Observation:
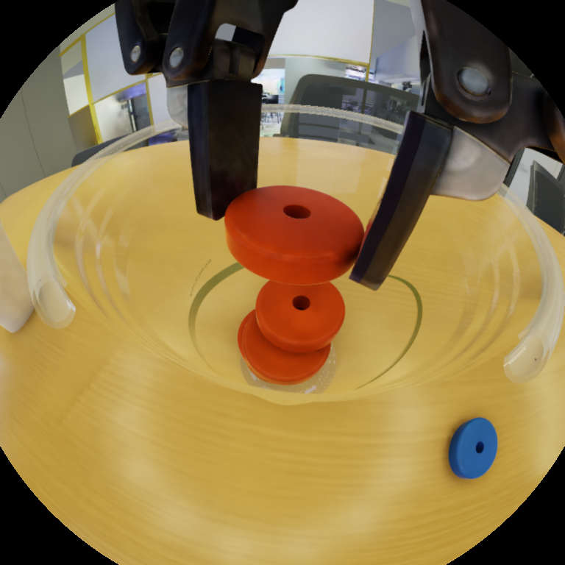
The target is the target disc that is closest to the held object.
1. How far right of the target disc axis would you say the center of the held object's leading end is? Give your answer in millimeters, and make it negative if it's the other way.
-5.3
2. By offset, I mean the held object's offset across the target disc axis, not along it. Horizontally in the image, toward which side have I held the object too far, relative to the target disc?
The left.
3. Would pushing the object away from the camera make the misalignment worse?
No
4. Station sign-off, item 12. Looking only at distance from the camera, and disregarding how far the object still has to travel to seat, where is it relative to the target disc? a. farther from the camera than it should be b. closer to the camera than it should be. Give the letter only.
b
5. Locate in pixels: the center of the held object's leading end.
(292, 238)
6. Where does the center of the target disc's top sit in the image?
(301, 302)
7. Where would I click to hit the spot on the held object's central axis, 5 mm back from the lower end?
(294, 224)
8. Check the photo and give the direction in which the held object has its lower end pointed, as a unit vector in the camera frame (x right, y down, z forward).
[-0.10, 0.67, 0.73]
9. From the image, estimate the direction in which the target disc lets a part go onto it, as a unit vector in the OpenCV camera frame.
[-0.02, 0.66, 0.76]
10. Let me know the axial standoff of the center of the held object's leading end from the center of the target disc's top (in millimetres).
34.7 mm
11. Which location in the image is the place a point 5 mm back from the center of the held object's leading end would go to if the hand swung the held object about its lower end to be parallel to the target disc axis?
(293, 224)
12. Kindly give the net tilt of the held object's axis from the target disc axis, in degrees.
5°
